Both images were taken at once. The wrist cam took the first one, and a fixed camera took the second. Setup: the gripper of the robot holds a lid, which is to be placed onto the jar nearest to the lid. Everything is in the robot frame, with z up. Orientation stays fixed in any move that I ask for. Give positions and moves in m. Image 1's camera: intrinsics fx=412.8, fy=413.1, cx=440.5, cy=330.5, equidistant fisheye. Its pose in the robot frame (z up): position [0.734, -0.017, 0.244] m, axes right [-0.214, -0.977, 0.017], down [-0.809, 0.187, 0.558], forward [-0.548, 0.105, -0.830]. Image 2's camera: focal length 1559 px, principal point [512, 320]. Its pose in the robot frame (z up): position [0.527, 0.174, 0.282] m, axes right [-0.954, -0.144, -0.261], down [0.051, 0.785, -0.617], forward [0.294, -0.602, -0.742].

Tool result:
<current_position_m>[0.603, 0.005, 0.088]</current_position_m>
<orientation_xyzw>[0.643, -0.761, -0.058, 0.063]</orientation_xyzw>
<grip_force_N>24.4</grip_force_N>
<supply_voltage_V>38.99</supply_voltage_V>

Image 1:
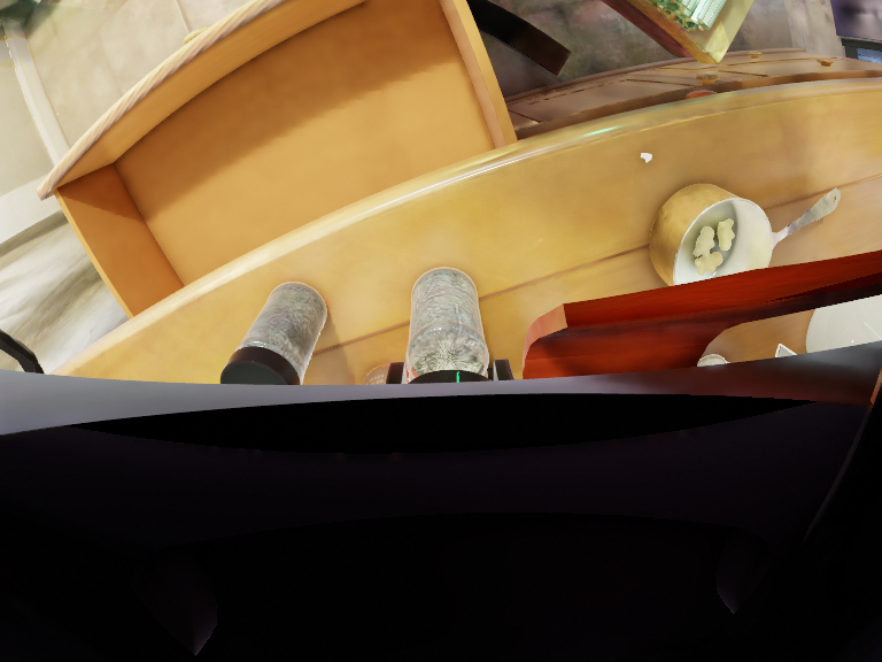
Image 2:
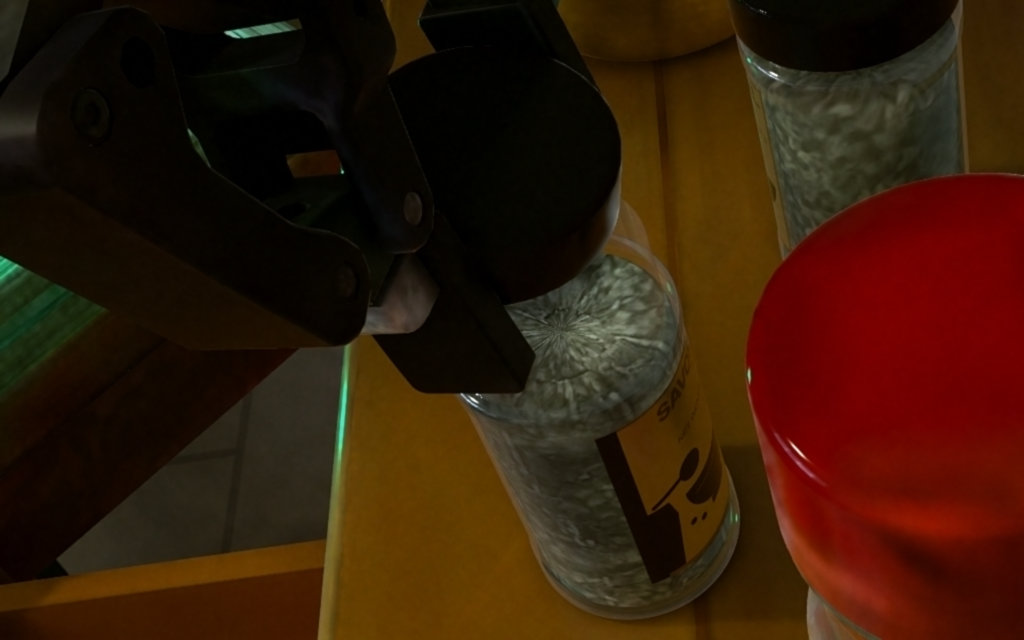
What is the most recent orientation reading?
[0.643, -0.761, -0.058, 0.063]
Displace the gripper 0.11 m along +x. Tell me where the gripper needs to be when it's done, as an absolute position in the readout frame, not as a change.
[0.713, 0.005, 0.088]
